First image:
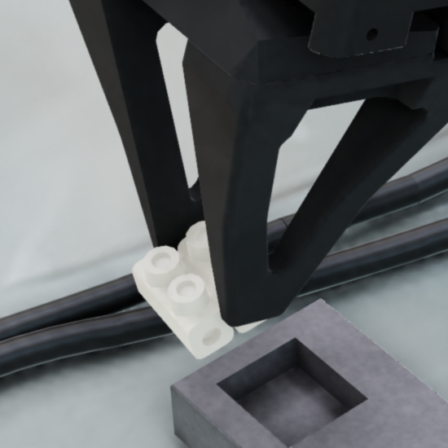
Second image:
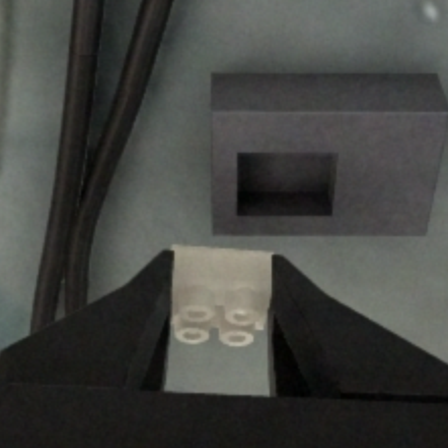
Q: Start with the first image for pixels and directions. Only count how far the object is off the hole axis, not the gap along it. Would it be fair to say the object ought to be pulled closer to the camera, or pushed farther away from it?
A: pulled
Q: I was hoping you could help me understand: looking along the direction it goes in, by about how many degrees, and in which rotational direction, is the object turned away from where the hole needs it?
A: 7° clockwise
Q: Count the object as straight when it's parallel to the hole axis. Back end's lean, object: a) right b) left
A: b
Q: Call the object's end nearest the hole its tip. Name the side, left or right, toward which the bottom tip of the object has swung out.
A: right
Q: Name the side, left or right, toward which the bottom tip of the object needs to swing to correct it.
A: left
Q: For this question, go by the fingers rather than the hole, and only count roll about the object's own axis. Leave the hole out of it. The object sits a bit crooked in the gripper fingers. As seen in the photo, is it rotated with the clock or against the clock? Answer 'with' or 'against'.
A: with
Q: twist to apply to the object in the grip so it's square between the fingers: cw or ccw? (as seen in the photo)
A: ccw
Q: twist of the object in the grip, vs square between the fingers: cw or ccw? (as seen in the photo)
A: cw
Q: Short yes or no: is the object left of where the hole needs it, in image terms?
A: Yes
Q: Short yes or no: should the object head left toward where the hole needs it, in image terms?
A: No
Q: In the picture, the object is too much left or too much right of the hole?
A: Too much left
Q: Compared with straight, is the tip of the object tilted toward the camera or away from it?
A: The tip is tilted 6° away from the camera.
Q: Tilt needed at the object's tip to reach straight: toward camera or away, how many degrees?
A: Toward, 6°
